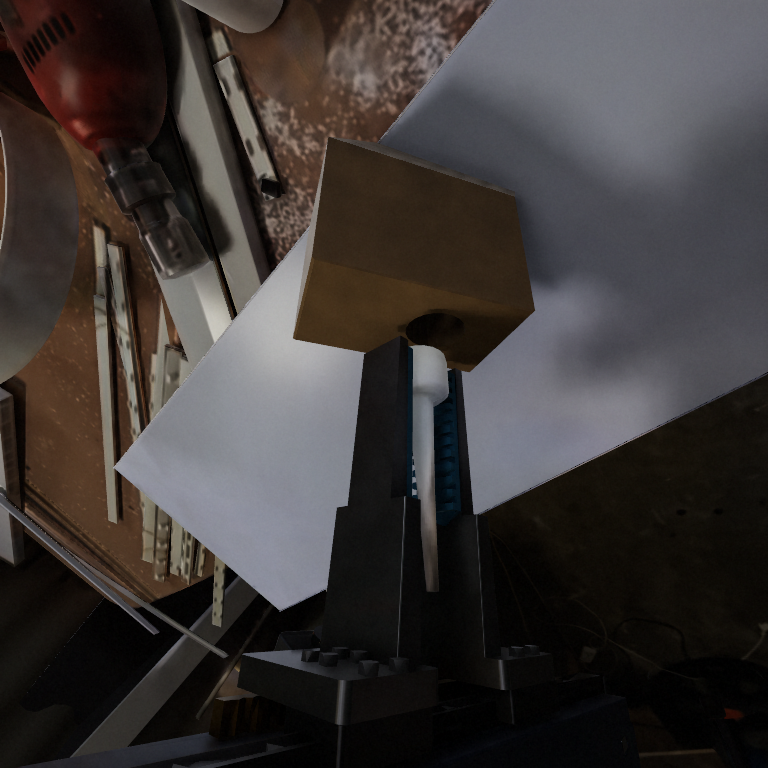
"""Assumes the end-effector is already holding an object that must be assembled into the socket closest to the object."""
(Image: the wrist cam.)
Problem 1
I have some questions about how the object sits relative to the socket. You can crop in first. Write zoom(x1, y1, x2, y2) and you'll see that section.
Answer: zoom(240, 300, 590, 650)
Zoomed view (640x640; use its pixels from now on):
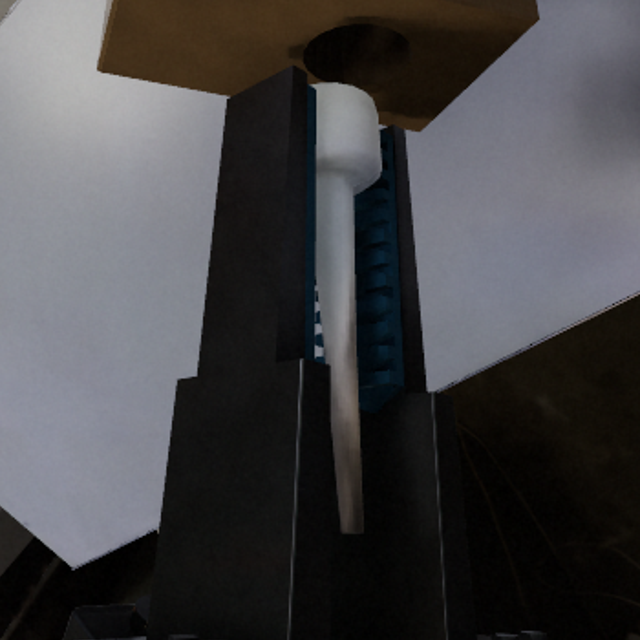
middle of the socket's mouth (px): [357, 57]
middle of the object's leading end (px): [324, 112]
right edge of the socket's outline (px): [412, 54]
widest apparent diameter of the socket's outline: 109 px
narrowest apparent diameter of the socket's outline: 62 px
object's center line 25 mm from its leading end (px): [332, 235]
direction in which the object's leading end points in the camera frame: [-0.02, -0.87, 0.50]
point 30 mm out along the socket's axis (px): [362, 199]
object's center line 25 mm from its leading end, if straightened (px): [326, 237]
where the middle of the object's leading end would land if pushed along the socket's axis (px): [323, 59]
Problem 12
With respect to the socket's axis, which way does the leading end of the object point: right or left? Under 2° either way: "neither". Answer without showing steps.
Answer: left
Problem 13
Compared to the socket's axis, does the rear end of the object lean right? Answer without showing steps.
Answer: yes
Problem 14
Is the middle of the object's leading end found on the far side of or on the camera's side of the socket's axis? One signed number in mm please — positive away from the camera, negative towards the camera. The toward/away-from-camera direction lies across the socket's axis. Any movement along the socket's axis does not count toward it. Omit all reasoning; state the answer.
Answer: 0
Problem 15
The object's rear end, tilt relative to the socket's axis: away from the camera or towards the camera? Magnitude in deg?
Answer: 2° towards
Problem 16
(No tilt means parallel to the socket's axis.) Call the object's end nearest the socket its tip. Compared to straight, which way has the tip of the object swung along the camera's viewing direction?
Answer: Away from the camera
